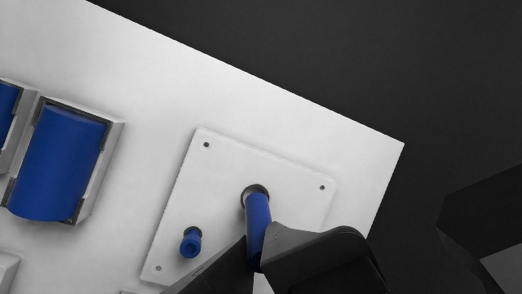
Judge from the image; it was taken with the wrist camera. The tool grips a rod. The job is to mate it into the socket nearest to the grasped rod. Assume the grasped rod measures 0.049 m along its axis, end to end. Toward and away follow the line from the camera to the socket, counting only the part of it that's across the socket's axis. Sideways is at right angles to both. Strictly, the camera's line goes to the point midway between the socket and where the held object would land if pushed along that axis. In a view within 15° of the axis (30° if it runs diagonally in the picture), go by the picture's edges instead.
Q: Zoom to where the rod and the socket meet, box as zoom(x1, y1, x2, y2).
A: zoom(210, 160, 310, 260)
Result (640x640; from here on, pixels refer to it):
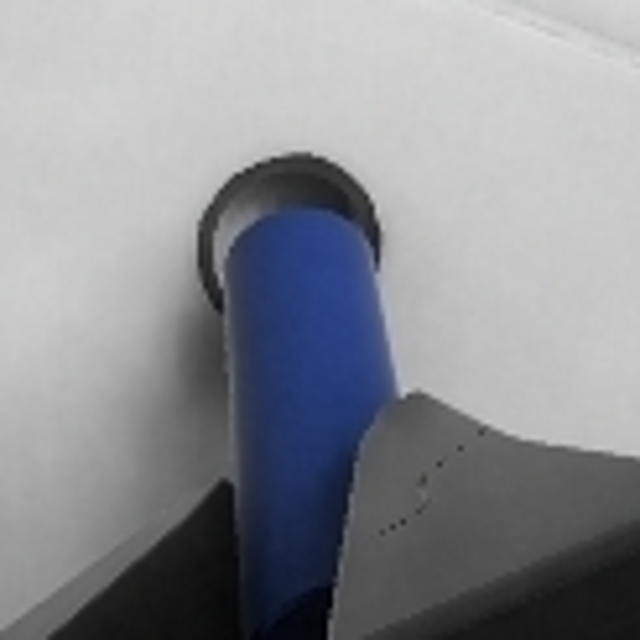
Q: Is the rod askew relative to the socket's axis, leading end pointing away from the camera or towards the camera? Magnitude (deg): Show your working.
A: Leading end at (298, 268)
30 mm back along its center line: (324, 479)
If it were straight, that would be at (353, 375)
The difference has a component of 85.4 px away from the camera
At about 10.67 px/mm, that's 85.4 / 10.67 = 8.0 mm
Its back end leans asin(8.0 / 30) = 15° that way, so its leading end points towards the camera
Final answer: 15° towards
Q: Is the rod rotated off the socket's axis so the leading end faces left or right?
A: Right
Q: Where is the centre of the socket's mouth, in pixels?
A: (289, 246)
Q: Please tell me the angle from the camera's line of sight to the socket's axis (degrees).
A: 19
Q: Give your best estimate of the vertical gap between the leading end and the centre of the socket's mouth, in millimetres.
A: 7.9
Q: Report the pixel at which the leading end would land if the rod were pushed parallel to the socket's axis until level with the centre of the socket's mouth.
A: (286, 245)
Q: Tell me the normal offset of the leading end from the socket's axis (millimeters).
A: 0.4
